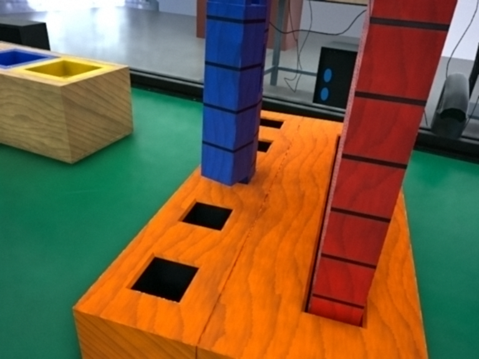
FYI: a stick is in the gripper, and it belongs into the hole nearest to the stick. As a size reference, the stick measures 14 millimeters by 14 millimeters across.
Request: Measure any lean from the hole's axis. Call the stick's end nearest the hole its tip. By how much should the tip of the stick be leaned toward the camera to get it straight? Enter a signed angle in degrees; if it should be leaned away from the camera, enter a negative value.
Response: -1.8°

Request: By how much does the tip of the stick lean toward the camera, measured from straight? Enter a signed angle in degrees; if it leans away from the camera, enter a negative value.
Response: 1.8°

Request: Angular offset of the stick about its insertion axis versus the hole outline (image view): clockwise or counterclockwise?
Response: clockwise

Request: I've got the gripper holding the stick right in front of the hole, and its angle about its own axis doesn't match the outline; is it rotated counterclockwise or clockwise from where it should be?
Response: It's rotated 16.4° clockwise from where it should be.

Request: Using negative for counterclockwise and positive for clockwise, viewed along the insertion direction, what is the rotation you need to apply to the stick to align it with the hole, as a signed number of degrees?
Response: -16.4°

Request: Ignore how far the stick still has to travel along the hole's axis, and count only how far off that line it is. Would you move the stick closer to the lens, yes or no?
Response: Yes

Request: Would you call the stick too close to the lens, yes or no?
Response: No

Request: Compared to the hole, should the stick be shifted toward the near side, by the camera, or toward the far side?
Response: Toward the near side, 8.2 mm.

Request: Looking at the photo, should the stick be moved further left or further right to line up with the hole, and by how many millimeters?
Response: Further left, 6.2 mm
